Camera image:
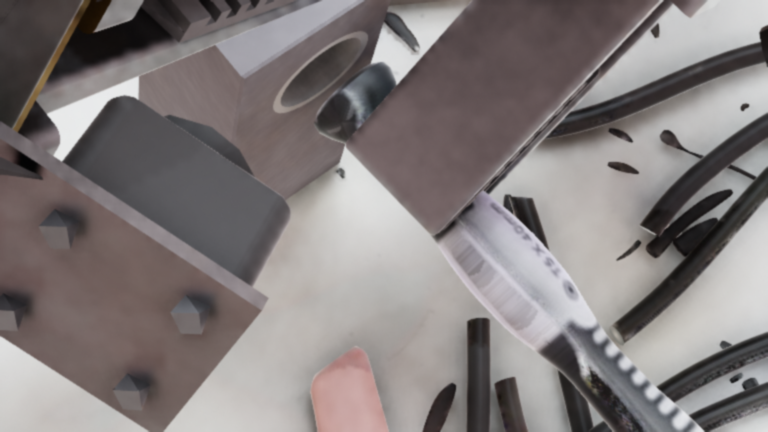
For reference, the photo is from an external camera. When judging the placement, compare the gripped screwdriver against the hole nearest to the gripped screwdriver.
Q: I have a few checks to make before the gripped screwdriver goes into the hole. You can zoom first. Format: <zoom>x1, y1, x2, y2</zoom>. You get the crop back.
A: <zoom>190, 10, 610, 430</zoom>
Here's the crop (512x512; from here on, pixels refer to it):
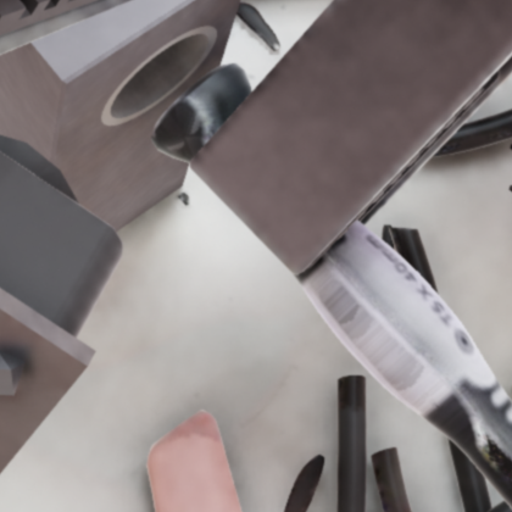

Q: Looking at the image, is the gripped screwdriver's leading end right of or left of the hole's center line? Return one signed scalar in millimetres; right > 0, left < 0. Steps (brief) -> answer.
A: Leading end at (188, 96), hole at (159, 76)
Gap along the axis ≈ 4.7 mm
Pushed straight in, it lands at (170, 74)
Its miss has a component of 9.3 px right
Scale that way ≈ 6.41 px/mm
Offset = 9.3 / 6.41 = 1.5 mm
Answer: 1.5

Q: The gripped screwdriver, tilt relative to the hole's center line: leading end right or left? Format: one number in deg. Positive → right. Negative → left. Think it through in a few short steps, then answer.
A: Leading end at (188, 96)
50 mm back along its center line: (406, 332)
If it were straight, that would be at (393, 341)
The difference has a component of 16.0 px right
At about 6.55 px/mm, that's 16.0 / 6.55 = 2.4 mm
Its back end leans asin(2.4 / 50) = 3° that way, so its leading end points left
Answer: -3

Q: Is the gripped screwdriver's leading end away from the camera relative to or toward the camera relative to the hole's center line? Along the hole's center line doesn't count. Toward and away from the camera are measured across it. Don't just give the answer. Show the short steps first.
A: Leading end at (188, 96), hole at (159, 76)
Gap along the axis ≈ 4.7 mm
Pushed straight in, it lands at (170, 74)
Its miss has a component of 5.2 px away from the camera
Scale that way ≈ 1.82 px/mm
Offset = 5.2 / 1.82 = 2.9 mm
Answer: Away

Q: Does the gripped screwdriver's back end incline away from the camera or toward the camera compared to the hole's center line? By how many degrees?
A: 6 deg away

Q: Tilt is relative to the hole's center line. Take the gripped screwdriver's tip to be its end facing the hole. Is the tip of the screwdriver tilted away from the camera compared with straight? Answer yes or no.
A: no
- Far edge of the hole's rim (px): (170, 89)
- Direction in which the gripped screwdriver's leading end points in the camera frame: [-0.67, -0.73, 0.10]
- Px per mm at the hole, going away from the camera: 1.8
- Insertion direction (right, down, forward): [-0.62, -0.76, 0.20]
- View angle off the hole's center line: 74 deg
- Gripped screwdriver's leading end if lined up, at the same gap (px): (178, 98)
